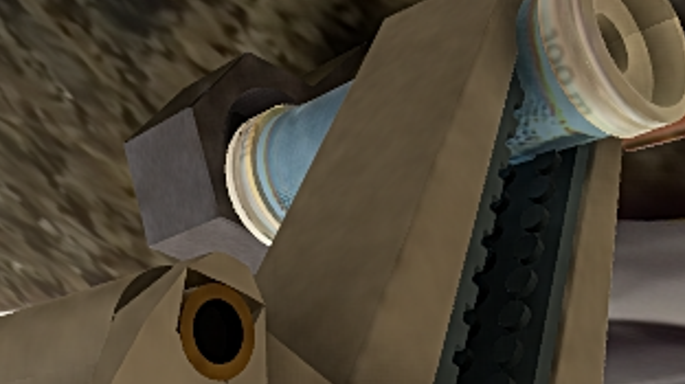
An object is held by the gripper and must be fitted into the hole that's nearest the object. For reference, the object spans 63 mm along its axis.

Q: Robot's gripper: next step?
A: Shift the object 4.6 mm toward the top of the picture and 13.7 mm to the far side. Then slide it straight in.
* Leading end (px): [278, 183]
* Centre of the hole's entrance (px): [277, 150]
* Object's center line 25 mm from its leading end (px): [400, 132]
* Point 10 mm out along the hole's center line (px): [317, 132]
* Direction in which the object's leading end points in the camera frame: [-0.64, 0.34, 0.68]
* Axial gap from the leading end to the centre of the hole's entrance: 11.8 mm
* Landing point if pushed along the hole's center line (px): [230, 203]
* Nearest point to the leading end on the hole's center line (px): [324, 129]
